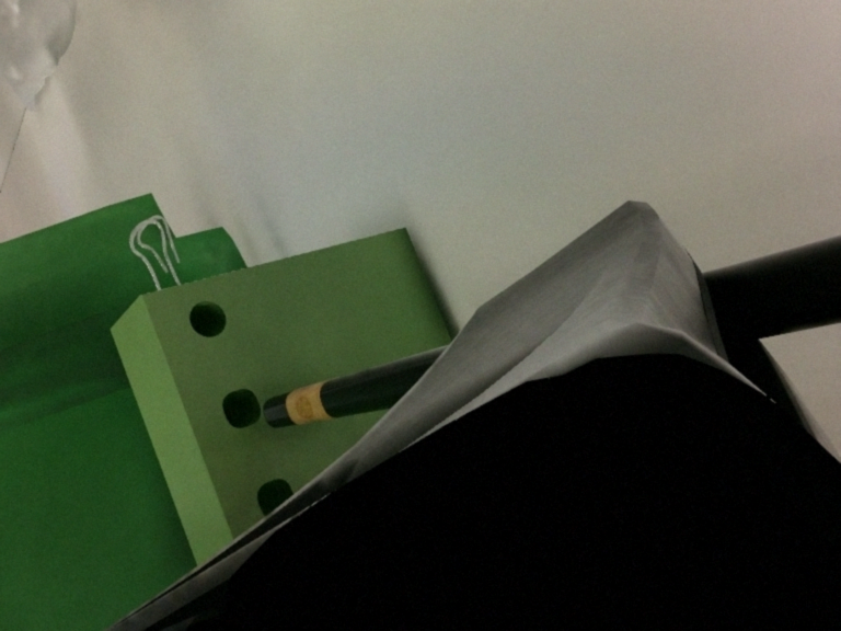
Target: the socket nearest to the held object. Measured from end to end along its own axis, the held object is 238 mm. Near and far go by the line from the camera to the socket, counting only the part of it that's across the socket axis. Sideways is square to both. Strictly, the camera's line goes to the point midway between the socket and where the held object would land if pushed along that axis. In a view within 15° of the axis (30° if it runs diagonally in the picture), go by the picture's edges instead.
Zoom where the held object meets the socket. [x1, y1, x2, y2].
[200, 330, 370, 500]
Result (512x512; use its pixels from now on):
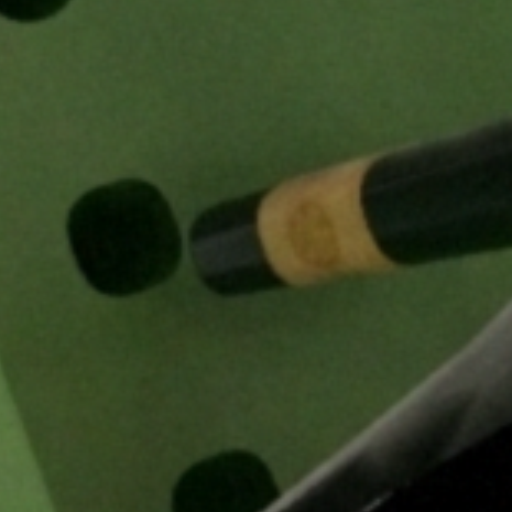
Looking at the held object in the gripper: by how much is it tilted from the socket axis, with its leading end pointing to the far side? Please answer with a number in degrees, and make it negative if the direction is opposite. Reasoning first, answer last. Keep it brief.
If it were straight, the held object would be seen about 25° from end-on
It's seen about 17° from end-on
Its tail end leans 25 - 17 = 8° to the near side, so its leading end points to the far side
So: 8
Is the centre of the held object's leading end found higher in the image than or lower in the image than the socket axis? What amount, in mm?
4.2 mm lower
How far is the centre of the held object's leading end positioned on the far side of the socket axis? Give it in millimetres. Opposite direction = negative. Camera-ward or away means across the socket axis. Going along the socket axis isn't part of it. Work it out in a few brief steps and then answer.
Leading end at [233, 247], socket at [125, 237]
Gap along the axis ≈ 8.7 mm
Pushed straight in, it lands at [188, 269]
Its miss has a component of 42.2 px to the far side
Scale that way ≈ 12.67 px/mm
Offset = 42.2 / 12.67 = 3.3 mm
So: 3.3
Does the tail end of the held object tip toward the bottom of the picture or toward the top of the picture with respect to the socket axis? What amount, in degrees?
3 degrees down
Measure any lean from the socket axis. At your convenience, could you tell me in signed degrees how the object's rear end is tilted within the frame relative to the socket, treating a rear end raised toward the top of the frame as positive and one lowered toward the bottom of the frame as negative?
-3°
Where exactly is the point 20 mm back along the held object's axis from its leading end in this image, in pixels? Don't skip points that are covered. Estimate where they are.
[323, 226]
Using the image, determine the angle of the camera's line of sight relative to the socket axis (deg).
23
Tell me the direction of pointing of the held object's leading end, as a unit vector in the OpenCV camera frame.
[-0.44, 0.17, 0.88]
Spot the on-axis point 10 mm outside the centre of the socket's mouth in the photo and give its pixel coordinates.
[175, 210]
